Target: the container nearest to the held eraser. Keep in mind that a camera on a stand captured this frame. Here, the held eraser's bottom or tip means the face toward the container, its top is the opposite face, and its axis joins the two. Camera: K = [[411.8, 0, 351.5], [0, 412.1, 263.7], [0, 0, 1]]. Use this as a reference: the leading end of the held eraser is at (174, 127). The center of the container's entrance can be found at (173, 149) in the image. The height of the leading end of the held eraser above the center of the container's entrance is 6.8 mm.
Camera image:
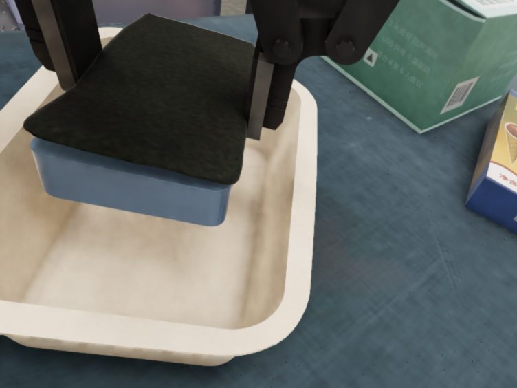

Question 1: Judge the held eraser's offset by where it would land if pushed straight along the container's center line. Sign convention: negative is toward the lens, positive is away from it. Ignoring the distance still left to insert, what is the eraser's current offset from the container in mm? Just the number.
5.5
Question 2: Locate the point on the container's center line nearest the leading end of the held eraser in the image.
(173, 136)
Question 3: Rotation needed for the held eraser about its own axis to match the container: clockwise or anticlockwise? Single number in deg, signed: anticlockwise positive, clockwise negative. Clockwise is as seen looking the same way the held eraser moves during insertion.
0
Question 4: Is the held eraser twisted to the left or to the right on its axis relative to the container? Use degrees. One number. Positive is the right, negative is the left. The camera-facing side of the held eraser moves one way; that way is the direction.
0
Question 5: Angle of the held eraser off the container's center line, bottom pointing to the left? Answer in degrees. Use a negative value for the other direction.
1
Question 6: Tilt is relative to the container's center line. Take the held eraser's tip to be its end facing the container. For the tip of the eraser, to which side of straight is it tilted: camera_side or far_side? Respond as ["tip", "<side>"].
["tip", "camera_side"]
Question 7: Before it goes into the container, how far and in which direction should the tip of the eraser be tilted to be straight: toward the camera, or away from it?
4° away from the camera
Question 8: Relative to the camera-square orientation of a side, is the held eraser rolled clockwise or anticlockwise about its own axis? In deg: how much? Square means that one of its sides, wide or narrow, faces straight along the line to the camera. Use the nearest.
Clockwise, 12°
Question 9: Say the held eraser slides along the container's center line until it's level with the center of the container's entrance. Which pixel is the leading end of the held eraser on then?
(174, 141)
